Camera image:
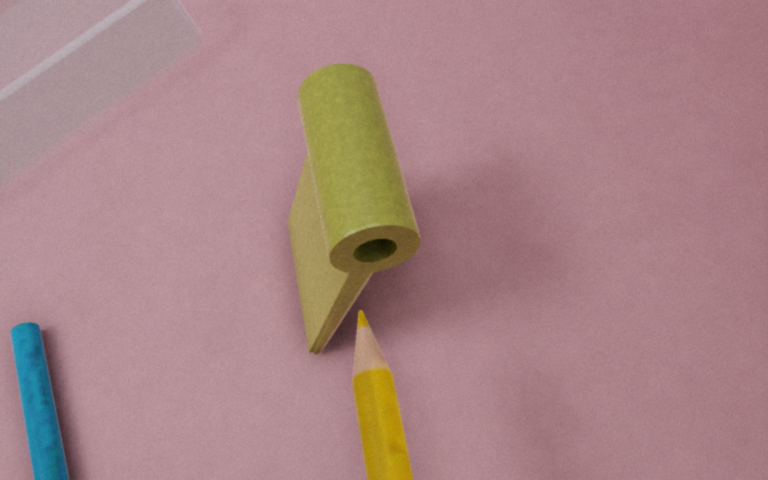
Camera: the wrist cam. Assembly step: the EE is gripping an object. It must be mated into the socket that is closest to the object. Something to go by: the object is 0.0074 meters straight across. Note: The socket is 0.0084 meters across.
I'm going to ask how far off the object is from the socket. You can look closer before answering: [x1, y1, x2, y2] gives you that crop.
[140, 180, 440, 480]
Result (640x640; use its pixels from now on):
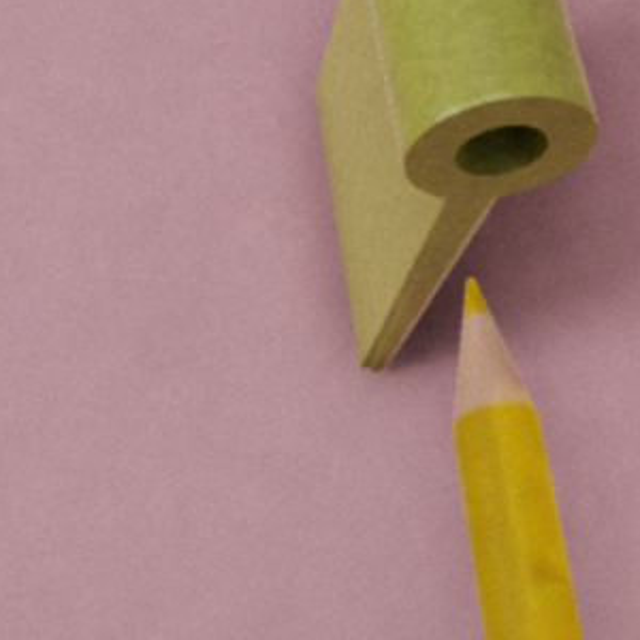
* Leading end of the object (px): [470, 279]
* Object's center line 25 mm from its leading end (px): [520, 564]
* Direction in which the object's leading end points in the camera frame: [-0.18, -0.82, 0.54]
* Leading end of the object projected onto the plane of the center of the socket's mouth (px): [452, 194]
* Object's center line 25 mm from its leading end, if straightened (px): [531, 566]

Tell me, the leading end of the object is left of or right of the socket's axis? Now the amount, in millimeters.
Left, 5.1 mm

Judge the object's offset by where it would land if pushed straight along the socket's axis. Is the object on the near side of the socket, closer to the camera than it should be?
No

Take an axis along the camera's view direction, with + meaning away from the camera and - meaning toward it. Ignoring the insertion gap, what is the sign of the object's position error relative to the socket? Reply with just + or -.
+

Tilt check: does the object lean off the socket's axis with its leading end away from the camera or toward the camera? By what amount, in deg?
Away, 3°
